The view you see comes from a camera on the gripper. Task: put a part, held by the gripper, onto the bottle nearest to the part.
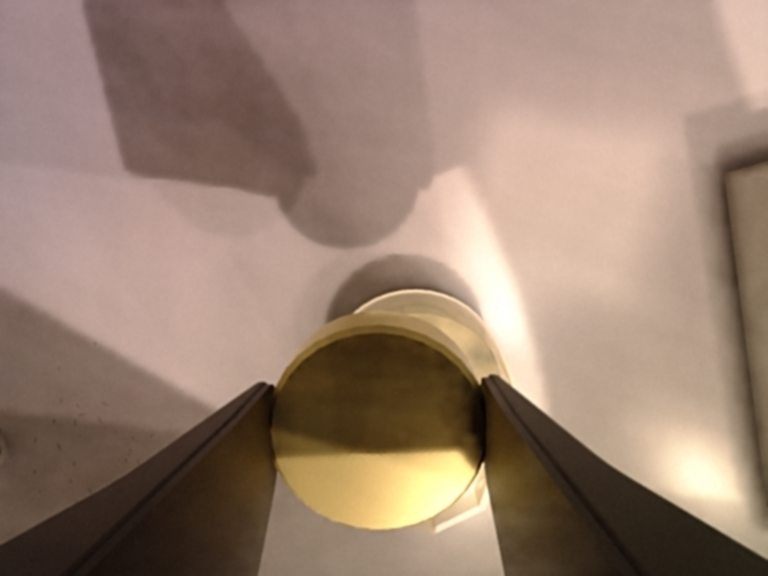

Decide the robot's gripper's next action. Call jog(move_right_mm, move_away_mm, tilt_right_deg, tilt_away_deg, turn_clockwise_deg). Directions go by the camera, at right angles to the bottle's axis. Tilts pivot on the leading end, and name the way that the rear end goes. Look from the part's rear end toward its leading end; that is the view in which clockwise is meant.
jog(8.0, 16.2, 0, 4, 0)
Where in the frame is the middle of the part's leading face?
[379, 408]
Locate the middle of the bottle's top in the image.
[424, 468]
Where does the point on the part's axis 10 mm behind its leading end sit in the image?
[377, 435]
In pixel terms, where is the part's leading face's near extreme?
[373, 310]
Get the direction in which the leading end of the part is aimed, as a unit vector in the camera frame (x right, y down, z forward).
[0.02, -0.21, 0.98]
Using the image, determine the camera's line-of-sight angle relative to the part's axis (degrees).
25
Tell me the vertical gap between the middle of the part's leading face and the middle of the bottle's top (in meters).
0.0043
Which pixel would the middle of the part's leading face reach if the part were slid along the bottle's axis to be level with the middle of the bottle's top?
[379, 397]
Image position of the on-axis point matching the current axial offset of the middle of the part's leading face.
[425, 482]
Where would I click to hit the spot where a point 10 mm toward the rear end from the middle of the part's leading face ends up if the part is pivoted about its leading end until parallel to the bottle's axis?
[378, 439]
